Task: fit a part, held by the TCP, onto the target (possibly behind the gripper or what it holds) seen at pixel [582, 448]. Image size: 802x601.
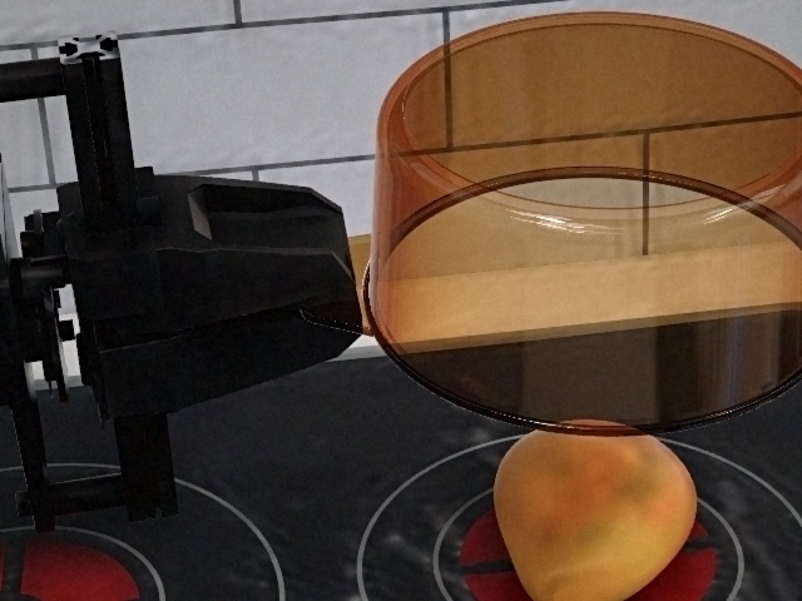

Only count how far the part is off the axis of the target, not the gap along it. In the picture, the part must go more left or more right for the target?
More left
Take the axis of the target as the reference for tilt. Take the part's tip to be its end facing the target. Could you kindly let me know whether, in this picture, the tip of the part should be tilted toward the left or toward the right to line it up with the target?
The tip should be tilted toward the right.
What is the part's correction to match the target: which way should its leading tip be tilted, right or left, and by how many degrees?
Right, 2 degrees
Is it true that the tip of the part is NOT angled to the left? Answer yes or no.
no
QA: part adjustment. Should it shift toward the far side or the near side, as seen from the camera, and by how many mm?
Far side, 3.4 mm
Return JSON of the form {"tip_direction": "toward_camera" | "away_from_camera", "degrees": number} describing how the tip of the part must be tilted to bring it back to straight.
{"tip_direction": "toward_camera", "degrees": 5}
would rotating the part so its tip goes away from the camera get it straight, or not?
no
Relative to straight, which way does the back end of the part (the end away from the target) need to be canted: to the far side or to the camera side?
Far side
